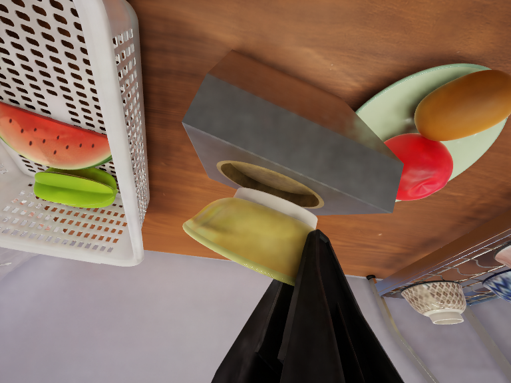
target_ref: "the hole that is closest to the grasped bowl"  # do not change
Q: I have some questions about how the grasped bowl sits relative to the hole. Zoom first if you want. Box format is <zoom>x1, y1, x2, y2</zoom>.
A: <zoom>210, 90, 440, 320</zoom>
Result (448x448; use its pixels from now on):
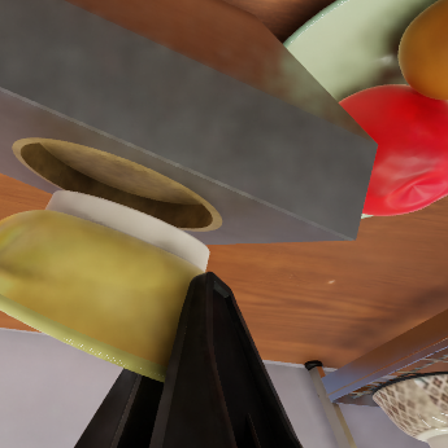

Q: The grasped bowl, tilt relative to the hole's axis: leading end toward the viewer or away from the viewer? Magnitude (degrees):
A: toward, 1 degree

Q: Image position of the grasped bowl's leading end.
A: [128, 223]

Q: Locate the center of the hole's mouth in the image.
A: [112, 191]

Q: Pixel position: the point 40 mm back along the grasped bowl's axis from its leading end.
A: [94, 314]

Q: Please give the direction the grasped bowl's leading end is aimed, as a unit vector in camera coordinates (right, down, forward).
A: [0.37, -0.91, 0.18]

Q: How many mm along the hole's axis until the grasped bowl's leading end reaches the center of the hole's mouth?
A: 12.2 mm

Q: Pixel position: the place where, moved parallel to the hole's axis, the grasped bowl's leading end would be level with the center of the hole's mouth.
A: [138, 197]
